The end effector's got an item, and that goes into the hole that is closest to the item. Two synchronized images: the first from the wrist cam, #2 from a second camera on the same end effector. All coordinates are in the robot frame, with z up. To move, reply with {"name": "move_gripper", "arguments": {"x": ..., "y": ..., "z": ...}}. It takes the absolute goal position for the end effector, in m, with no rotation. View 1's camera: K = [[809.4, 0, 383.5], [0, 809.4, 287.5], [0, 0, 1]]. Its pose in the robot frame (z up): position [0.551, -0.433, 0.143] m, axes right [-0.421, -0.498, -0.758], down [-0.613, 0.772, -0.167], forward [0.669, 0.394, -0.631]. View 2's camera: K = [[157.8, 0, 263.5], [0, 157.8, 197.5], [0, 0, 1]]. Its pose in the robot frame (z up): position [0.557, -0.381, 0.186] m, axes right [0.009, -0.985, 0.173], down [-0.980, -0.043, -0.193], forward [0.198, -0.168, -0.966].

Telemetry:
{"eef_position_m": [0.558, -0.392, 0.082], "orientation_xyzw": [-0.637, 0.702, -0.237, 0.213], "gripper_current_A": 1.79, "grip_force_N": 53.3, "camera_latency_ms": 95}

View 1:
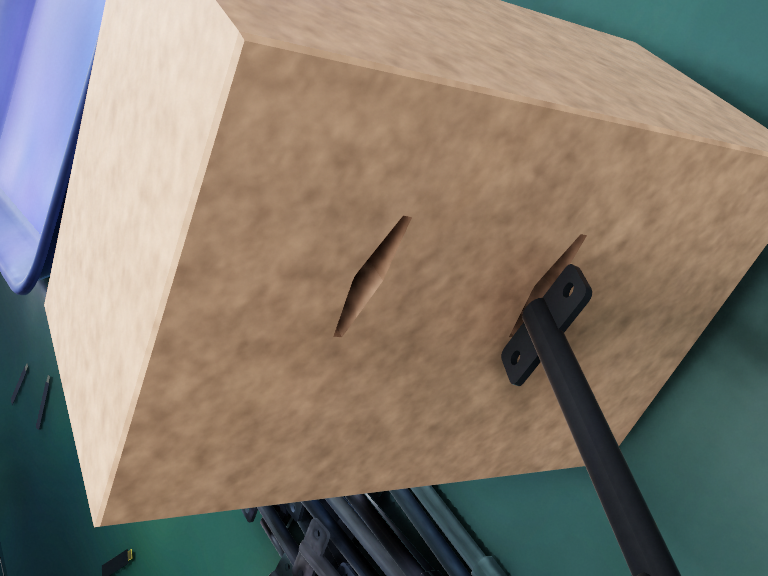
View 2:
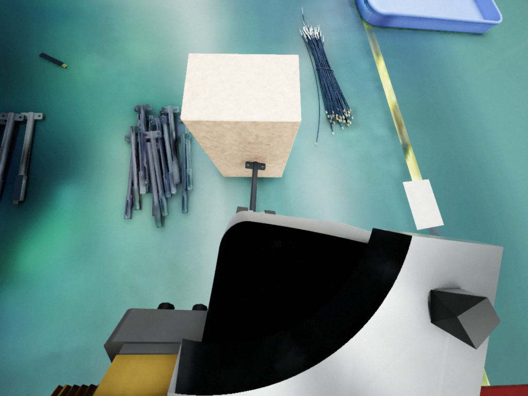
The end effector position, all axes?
[0.558, -0.392, 0.082]
